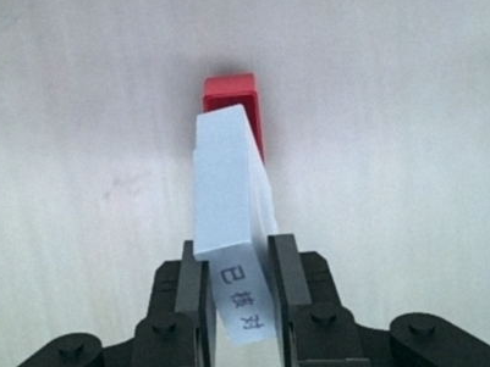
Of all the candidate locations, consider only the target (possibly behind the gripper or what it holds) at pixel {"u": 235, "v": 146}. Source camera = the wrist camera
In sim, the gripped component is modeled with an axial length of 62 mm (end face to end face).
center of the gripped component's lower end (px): [234, 153]
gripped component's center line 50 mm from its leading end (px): [240, 262]
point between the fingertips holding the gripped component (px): [241, 283]
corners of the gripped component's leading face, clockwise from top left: [195, 115], [242, 103], [271, 188], [227, 199]
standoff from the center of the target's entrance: 5.2 mm
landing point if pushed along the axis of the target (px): [234, 147]
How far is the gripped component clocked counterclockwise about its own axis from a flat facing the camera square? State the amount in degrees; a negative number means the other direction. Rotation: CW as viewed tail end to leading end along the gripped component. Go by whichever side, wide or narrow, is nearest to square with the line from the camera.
14.2
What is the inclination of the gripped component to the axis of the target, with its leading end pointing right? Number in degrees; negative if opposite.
-0.9
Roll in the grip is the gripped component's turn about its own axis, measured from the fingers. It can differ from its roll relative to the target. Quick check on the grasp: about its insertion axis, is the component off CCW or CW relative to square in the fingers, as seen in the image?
CCW
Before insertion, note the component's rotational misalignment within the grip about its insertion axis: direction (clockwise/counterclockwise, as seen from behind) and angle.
Counterclockwise, 12.9°
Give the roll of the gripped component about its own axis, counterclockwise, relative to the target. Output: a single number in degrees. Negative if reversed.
10.8
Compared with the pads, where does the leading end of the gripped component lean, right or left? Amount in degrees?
right, 0.8°
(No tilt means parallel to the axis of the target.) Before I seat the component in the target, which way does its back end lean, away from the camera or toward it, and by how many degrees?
Away from the camera, by 13.1 degrees.
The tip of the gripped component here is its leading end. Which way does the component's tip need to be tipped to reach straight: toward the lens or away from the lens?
Away from the lens, by 13.1°.
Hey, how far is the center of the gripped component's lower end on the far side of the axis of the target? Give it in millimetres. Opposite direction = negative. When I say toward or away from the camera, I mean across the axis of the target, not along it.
0.2
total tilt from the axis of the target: 13.2°
